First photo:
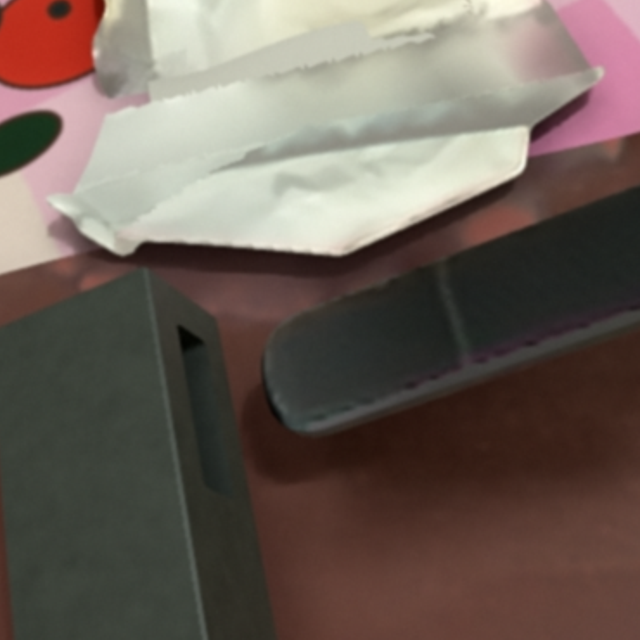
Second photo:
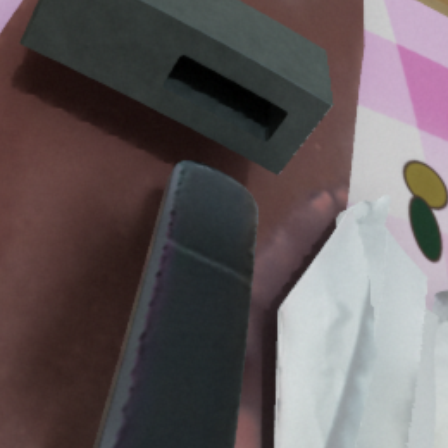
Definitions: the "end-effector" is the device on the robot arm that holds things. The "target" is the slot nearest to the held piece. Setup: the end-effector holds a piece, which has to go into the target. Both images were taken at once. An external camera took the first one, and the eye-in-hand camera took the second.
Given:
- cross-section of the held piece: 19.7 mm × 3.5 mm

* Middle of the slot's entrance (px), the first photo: (205, 410)
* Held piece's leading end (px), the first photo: (267, 387)
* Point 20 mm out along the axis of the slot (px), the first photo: (332, 361)
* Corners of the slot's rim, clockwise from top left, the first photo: (176, 322), (205, 342), (234, 500), (204, 486)
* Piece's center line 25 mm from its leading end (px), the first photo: (414, 335)
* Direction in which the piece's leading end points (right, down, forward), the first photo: [-0.89, 0.33, 0.30]
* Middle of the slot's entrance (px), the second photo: (225, 99)
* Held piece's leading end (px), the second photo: (217, 176)
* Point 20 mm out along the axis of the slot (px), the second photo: (219, 151)
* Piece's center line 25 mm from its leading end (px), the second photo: (205, 244)
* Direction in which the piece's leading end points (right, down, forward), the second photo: [0.24, -0.65, 0.72]
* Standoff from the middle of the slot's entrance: 4 mm
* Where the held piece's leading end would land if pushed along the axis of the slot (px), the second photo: (218, 166)
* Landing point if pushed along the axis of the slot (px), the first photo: (244, 396)
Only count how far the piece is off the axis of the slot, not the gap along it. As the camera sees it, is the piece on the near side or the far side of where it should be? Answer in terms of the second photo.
the far side
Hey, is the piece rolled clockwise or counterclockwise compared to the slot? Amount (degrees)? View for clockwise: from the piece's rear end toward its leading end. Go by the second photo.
1.6° counterclockwise
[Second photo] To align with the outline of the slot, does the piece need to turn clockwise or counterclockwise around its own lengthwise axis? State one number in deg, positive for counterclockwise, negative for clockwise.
-1.6
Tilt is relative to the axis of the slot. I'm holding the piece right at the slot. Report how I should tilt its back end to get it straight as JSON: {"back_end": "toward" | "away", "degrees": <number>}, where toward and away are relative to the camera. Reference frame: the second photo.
{"back_end": "away", "degrees": 4.3}
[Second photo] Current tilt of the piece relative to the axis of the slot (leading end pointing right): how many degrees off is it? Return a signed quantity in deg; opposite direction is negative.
1.2
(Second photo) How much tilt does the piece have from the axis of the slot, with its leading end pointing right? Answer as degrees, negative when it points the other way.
1.2
